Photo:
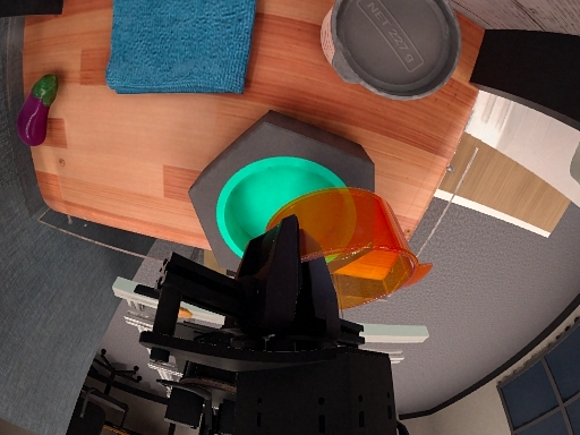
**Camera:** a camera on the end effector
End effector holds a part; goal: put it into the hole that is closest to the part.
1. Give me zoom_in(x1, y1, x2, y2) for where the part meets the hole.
zoom_in(200, 40, 540, 380)
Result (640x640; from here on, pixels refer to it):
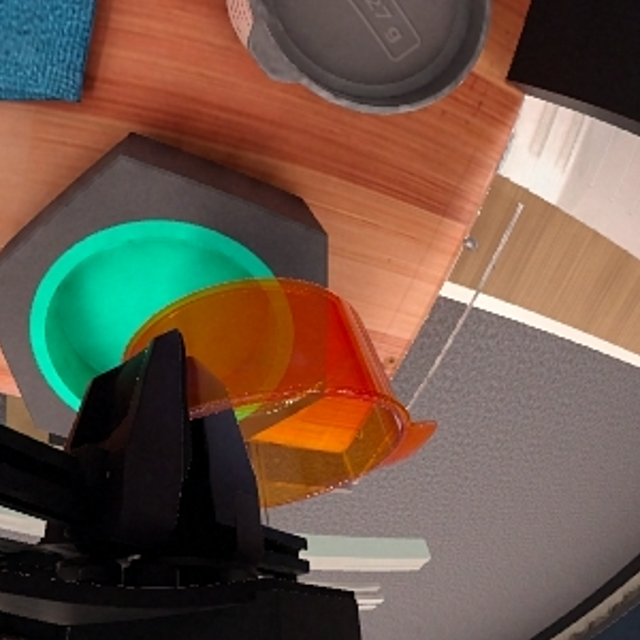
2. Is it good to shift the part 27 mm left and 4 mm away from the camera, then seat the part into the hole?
Not yet. Swing the part's tail end 4 degrees left and 19 degrees toward the camera, pivoting on its leading end. Then make that move, and push it straight in.
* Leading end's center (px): [243, 355]
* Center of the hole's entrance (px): [161, 346]
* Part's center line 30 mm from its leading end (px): [258, 440]
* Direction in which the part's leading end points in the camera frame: [-0.08, -0.80, 0.59]
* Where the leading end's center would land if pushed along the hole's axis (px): [238, 331]
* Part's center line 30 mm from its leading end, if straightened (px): [254, 420]
